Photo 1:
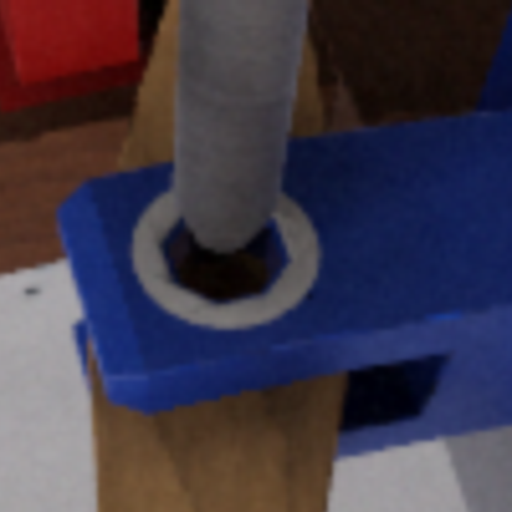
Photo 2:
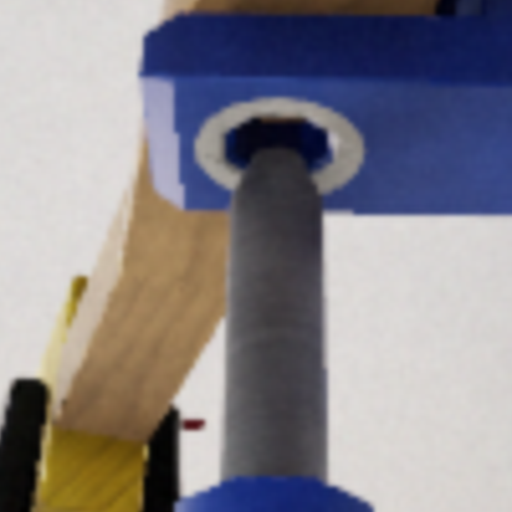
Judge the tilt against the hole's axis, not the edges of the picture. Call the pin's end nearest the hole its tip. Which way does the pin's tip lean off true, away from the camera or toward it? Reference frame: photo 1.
Toward
